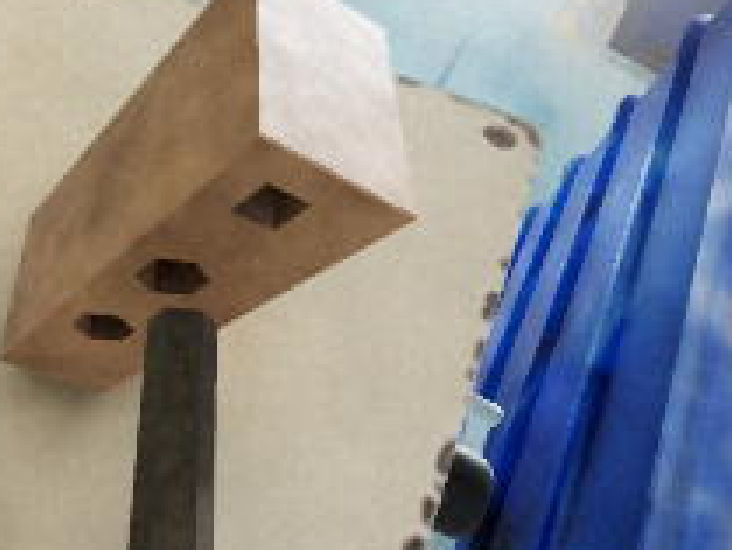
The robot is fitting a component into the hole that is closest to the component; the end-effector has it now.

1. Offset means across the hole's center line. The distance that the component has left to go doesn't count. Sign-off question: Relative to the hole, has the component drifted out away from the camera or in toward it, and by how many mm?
In toward the camera, 8 mm

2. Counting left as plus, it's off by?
-2 mm
